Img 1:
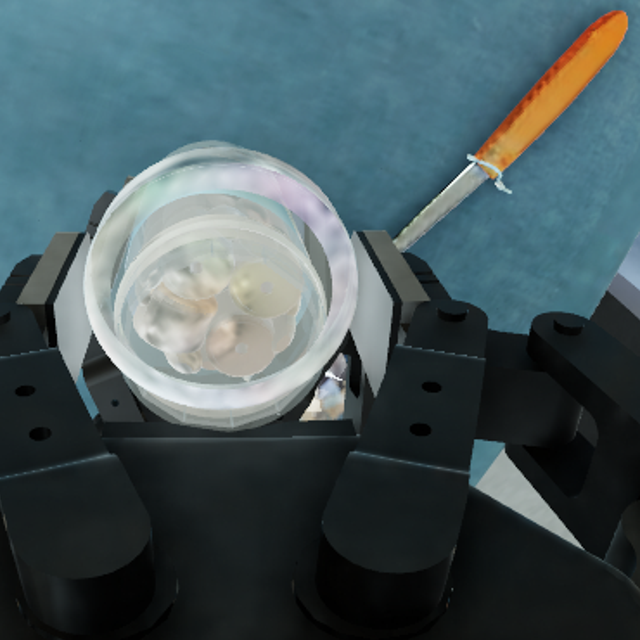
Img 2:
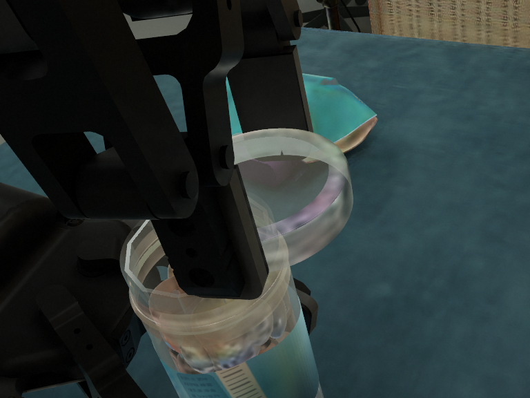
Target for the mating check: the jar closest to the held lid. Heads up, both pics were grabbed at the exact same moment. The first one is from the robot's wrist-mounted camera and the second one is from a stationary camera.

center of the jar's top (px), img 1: [225, 346]
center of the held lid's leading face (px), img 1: [220, 274]
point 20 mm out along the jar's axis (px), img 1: [229, 391]
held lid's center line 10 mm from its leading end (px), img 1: [222, 294]
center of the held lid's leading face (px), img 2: [260, 208]
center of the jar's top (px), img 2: [196, 240]
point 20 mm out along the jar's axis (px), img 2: [177, 191]
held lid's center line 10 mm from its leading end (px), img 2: [252, 182]
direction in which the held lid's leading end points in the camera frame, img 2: [0.21, 0.78, 0.59]
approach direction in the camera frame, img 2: [0.22, 0.77, 0.60]
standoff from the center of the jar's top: 11.7 mm
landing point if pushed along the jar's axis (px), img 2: [268, 237]
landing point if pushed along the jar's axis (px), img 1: [219, 253]
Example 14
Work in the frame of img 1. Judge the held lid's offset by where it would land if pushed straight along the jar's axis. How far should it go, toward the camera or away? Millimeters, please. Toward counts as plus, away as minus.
-24.3 mm
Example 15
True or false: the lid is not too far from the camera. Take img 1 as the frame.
True
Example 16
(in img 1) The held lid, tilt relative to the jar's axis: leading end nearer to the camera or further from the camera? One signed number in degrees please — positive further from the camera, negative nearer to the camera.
0
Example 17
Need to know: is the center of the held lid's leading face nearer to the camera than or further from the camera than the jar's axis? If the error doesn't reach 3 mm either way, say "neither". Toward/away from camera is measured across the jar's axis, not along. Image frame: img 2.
nearer
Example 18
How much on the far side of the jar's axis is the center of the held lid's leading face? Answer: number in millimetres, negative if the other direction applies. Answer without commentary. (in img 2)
-10.5
